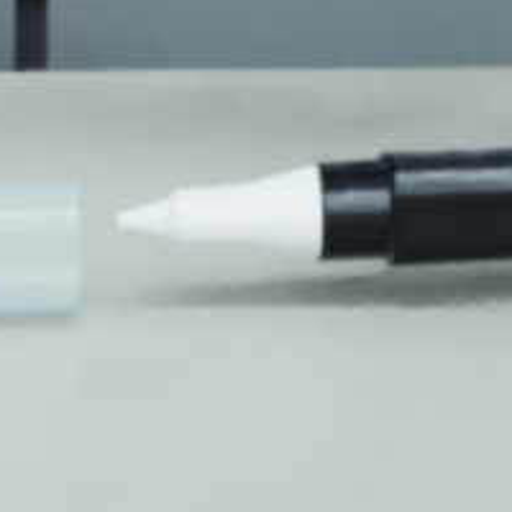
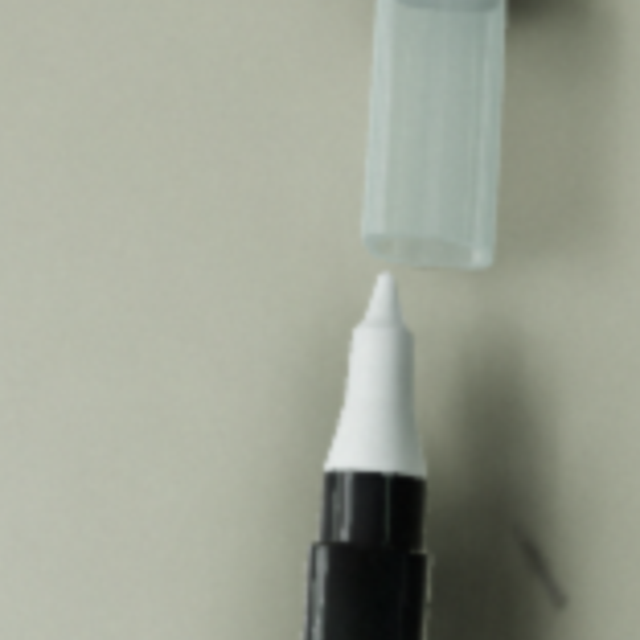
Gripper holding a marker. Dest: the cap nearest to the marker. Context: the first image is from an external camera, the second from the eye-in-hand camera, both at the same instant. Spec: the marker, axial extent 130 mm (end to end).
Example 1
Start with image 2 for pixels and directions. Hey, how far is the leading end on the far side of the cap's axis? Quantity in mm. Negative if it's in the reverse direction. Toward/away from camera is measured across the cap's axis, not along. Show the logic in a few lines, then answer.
Image 2: leading end at (386,271), cap at (428,251)
Image 1: leading end at (112,221), cap at (80,246)
Let g be the gap along the axis, d the offset away from image 2's camera, and s the offset to the right in image 2
s ≈ -3.2 mm
In image 2 it looks 2.0 mm out along the axis: 0.97 g + 0.26 d = 2.0
In image 1 it looks -2.0 mm across the axis (down is positive): 1.0 d - 0.07 s = -2.0
Solving: g = 2.7 mm, d = -2.2 mm
Answer: -2.2
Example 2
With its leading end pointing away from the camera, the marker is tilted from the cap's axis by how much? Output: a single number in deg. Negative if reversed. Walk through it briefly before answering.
If it were straight, the marker would be seen about 76° from end-on
It's seen about 75° from end-on
Its tail end leans 76 - 75 = 1° toward the camera, so its leading end points away from the camera
Answer: 1
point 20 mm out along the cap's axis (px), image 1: (312,240)
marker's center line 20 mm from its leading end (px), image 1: (346,210)
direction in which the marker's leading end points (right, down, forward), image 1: [-0.97, 0.00, -0.23]
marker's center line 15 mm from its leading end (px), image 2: (377,447)
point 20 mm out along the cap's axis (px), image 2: (411,480)
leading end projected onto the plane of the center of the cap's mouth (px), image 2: (388,241)
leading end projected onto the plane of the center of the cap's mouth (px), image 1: (80,222)
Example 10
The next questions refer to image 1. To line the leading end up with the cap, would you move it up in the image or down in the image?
down
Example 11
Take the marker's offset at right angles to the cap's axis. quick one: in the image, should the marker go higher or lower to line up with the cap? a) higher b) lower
b
